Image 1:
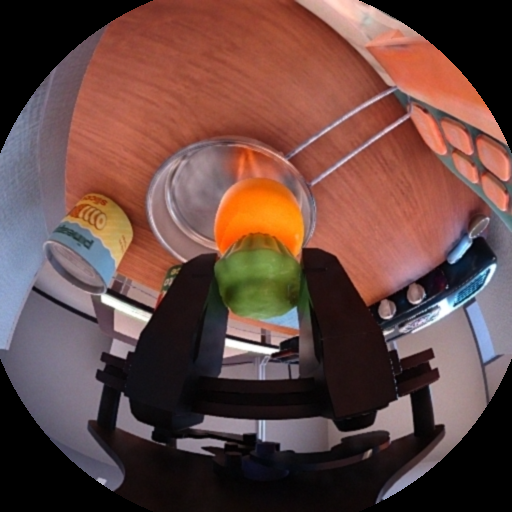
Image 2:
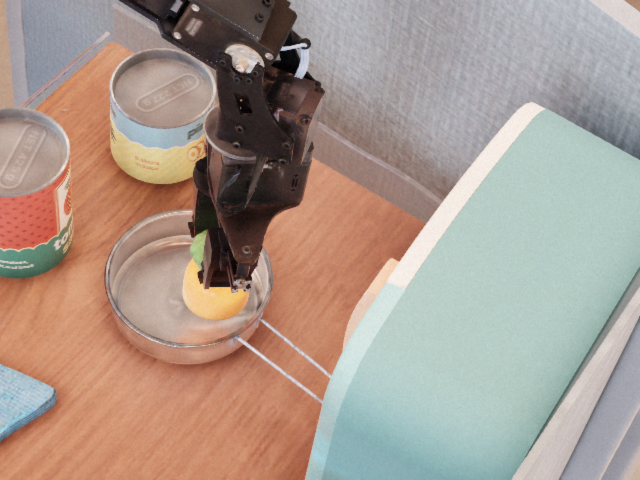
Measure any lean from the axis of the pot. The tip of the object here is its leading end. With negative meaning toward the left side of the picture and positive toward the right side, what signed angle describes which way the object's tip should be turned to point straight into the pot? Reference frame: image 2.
+2°
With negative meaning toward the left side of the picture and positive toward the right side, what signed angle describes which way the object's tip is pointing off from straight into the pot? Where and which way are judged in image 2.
-2°
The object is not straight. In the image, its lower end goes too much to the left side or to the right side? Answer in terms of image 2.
left
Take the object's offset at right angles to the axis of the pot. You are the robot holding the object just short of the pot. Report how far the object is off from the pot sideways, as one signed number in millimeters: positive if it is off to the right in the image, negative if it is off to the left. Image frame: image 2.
+15.8 mm
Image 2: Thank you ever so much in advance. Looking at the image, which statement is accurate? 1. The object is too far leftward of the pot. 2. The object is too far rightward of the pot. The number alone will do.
2
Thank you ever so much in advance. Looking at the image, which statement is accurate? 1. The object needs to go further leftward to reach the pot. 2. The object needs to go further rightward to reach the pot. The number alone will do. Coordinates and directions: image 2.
1
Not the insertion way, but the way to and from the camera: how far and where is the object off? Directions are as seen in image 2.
16.0 mm too close to the camera
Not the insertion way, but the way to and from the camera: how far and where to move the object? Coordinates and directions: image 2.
16.0 mm farther from the camera
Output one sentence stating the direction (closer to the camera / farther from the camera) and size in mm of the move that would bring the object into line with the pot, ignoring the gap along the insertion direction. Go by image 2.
Move it 16.0 mm farther from the camera.
